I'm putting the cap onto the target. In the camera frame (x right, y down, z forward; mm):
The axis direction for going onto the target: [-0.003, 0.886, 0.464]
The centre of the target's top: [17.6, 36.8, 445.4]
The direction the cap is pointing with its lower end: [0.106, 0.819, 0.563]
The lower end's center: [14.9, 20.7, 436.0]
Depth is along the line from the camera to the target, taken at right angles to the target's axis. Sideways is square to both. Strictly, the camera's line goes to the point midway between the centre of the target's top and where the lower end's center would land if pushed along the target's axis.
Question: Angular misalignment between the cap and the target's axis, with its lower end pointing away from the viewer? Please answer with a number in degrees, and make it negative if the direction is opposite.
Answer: 7

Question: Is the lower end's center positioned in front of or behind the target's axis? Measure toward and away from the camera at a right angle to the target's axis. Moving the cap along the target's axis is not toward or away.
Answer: In front

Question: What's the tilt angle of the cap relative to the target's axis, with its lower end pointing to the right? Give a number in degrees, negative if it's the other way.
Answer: 6

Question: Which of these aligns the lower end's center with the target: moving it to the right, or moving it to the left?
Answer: Right
